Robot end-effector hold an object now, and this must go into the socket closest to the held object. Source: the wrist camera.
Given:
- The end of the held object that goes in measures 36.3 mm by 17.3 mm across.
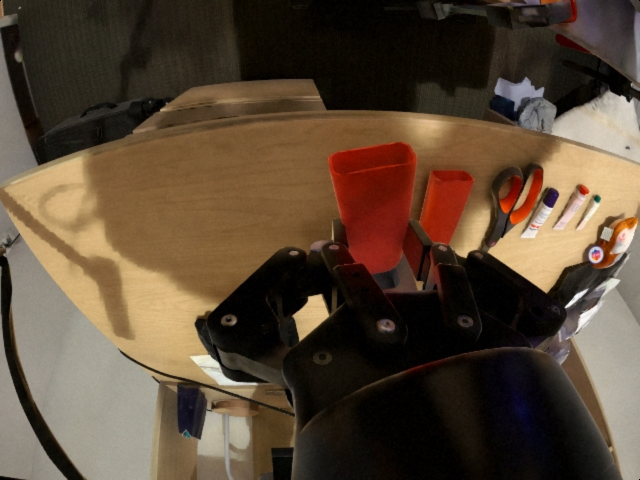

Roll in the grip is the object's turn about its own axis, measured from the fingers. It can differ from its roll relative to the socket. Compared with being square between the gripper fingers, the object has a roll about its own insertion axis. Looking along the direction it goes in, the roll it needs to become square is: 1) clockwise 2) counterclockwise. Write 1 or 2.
1
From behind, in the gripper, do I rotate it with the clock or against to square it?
with
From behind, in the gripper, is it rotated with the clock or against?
against
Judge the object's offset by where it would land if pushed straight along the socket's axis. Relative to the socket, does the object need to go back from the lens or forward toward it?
Forward toward the lens, 10 mm.
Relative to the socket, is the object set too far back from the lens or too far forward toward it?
Too far back from the lens, 10 mm.
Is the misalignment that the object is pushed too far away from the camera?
Yes
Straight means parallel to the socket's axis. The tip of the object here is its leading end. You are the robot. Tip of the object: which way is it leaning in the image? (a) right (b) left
a
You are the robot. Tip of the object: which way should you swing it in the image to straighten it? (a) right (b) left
b
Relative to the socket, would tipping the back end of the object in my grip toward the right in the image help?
Yes
